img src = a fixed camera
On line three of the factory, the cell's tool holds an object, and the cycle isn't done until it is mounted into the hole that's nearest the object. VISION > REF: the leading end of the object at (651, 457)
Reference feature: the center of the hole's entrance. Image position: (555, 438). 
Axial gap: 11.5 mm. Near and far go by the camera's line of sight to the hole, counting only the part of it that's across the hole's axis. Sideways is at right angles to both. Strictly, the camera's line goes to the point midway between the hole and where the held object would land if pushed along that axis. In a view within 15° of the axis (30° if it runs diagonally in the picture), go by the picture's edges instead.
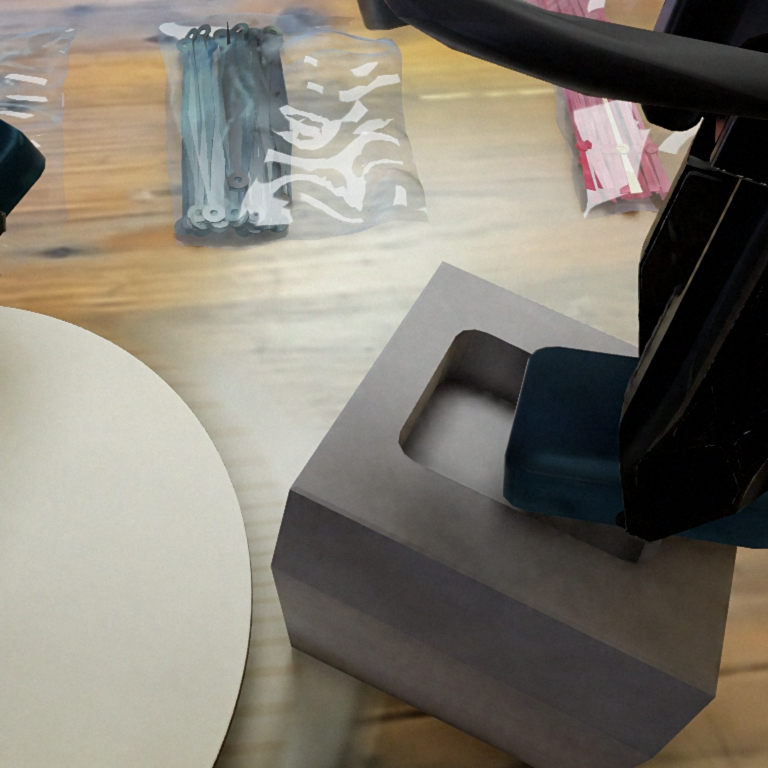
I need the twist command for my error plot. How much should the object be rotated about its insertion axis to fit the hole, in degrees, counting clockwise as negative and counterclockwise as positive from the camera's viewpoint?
-7°
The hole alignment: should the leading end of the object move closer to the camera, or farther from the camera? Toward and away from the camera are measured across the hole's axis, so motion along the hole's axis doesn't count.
farther
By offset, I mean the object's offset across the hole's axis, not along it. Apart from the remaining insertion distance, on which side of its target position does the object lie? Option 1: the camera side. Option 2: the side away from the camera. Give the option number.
1
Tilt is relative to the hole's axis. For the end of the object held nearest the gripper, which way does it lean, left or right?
left
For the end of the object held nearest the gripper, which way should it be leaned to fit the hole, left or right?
right
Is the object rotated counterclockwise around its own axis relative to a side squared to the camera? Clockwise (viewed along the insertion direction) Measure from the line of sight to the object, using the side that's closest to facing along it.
yes
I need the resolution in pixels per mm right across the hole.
4.4
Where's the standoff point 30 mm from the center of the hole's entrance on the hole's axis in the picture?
(605, 346)
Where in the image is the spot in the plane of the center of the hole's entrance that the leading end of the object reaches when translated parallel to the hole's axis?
(630, 489)
